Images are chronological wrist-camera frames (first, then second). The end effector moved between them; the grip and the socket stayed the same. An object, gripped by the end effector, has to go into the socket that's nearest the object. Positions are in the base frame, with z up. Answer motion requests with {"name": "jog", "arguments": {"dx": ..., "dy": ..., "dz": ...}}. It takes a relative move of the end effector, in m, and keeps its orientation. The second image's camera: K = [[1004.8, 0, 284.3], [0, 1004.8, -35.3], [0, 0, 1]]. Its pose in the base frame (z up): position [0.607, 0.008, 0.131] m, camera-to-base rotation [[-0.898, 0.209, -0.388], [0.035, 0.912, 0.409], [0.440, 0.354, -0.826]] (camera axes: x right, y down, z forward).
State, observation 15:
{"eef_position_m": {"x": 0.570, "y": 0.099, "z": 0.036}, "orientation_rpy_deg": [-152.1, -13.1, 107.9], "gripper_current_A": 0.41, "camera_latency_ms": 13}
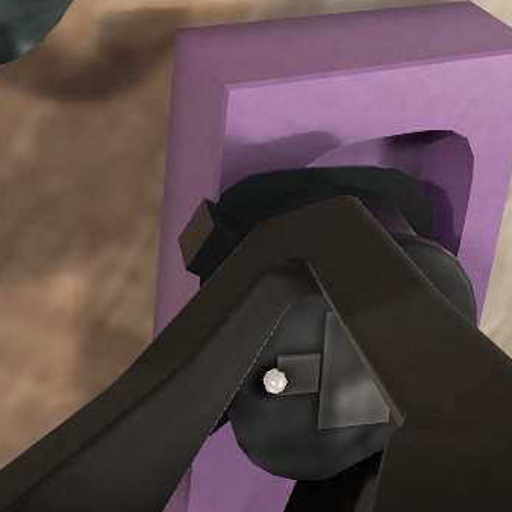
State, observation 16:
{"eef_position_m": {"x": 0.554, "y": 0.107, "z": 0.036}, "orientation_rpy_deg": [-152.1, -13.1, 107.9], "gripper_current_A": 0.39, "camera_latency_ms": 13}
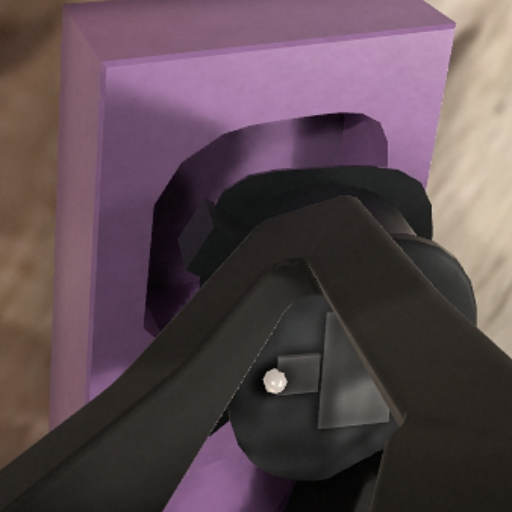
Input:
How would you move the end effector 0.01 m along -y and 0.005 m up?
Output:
{"name": "jog", "arguments": {"dx": 0.000, "dy": -0.010, "dz": 0.005}}
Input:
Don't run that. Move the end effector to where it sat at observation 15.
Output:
{"name": "jog", "arguments": {"dx": 0.016, "dy": -0.008, "dz": 0.000}}
